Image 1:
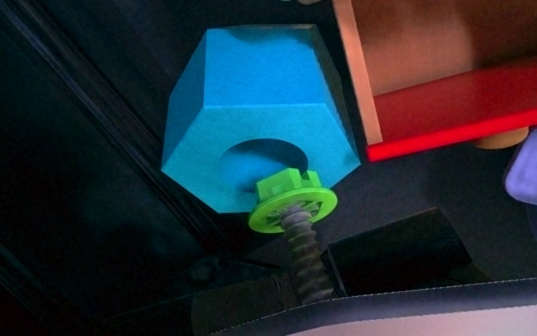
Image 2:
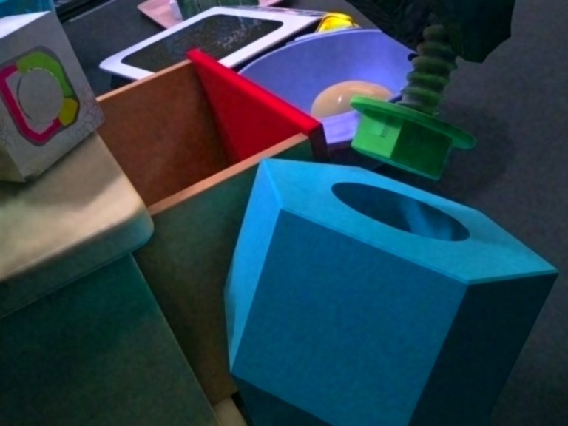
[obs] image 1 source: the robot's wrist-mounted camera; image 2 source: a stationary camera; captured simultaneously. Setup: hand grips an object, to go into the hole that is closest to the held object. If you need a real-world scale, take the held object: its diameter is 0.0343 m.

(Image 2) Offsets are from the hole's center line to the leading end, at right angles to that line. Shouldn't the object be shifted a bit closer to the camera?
Yes
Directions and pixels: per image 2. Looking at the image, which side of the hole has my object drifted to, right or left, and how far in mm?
Left, 5.2 mm
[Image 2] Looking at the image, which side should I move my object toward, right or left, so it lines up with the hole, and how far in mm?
Right, 5.2 mm
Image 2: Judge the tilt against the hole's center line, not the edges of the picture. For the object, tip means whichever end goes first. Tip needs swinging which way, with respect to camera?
Away from the camera.
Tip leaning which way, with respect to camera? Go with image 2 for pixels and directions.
Toward the camera.
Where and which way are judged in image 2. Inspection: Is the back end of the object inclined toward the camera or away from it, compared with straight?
The back end is inclined 12° away from the camera.
